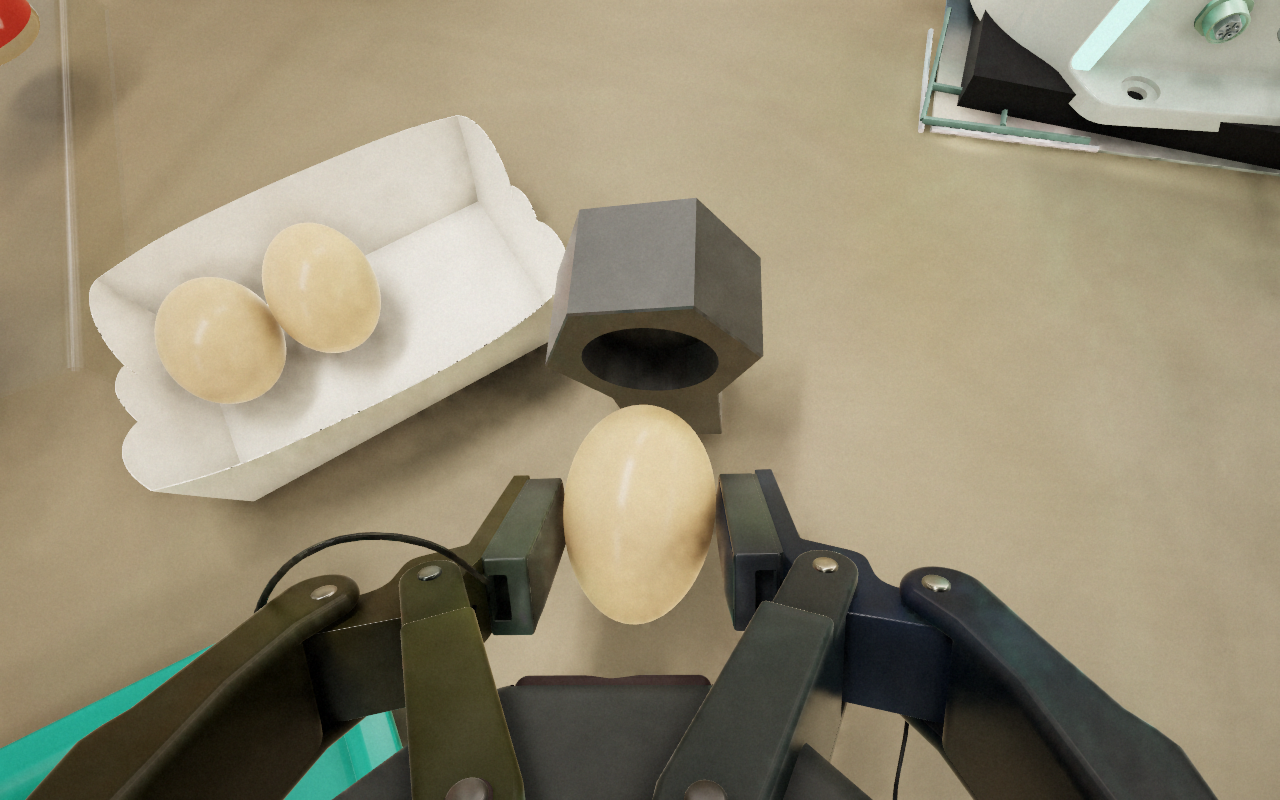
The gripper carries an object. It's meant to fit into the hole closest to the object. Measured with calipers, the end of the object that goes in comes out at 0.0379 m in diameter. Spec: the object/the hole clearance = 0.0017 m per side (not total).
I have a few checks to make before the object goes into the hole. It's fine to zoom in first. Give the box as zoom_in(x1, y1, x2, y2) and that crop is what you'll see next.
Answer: zoom_in(390, 130, 890, 630)
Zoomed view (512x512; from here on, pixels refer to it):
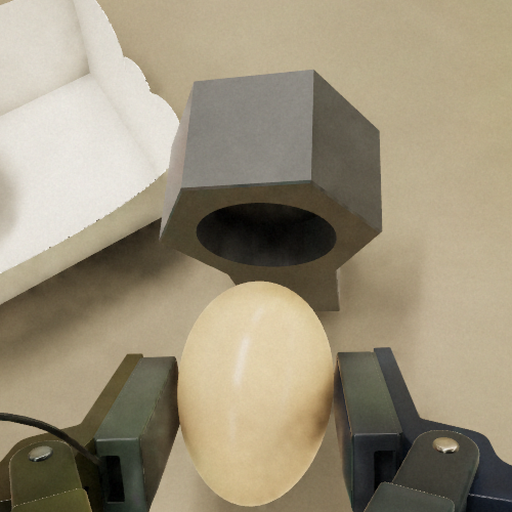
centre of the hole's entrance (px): (266, 238)
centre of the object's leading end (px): (263, 283)
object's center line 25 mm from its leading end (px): (256, 371)
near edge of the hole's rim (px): (268, 202)
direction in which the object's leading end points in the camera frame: [0.08, -0.96, 0.26]
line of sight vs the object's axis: 75°
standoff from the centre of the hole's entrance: 14 mm
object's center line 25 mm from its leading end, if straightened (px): (258, 369)
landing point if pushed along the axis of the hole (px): (266, 238)

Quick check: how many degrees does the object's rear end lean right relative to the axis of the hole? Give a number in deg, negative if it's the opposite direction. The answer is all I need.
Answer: -1

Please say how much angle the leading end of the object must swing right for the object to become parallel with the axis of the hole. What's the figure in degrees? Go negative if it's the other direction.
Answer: -1

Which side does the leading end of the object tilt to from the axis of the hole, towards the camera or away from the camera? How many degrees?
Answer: 8° towards

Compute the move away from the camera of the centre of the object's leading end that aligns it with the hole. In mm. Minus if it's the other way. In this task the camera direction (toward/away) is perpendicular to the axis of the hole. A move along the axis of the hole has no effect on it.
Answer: 0
